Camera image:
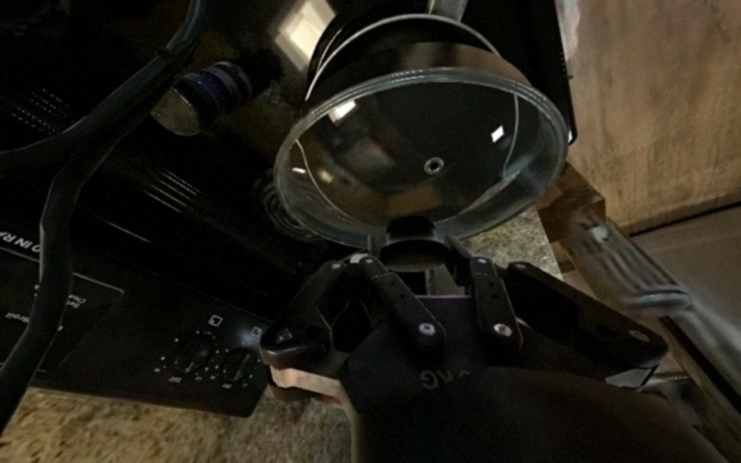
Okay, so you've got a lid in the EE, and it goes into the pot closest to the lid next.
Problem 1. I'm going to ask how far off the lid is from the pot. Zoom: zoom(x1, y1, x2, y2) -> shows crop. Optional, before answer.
zoom(190, 0, 640, 450)
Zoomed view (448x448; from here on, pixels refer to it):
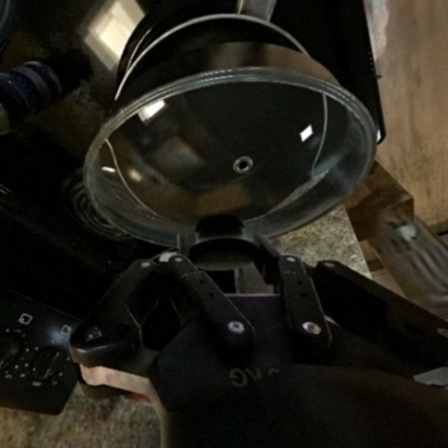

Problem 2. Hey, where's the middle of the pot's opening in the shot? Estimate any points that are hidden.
(211, 156)

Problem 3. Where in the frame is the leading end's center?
(214, 176)

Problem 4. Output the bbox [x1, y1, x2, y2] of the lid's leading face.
[98, 42, 349, 225]

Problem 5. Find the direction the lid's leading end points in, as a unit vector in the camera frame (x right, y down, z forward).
[0.00, -0.90, 0.43]

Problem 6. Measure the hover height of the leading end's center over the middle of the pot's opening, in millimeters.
36

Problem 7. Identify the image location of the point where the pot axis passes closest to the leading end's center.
(213, 176)

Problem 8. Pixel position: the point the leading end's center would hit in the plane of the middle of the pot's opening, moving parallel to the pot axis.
(212, 156)

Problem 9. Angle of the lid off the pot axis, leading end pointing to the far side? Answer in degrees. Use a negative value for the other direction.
-19

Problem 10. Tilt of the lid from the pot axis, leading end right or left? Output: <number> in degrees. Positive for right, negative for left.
-1
